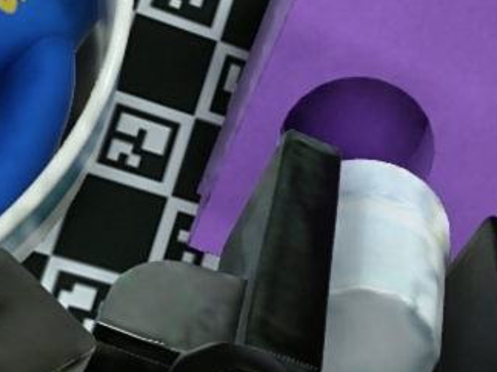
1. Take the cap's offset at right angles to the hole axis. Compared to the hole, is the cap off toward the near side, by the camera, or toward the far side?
Toward the near side, 3.4 mm.
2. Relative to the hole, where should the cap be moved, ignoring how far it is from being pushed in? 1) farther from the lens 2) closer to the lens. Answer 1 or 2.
1
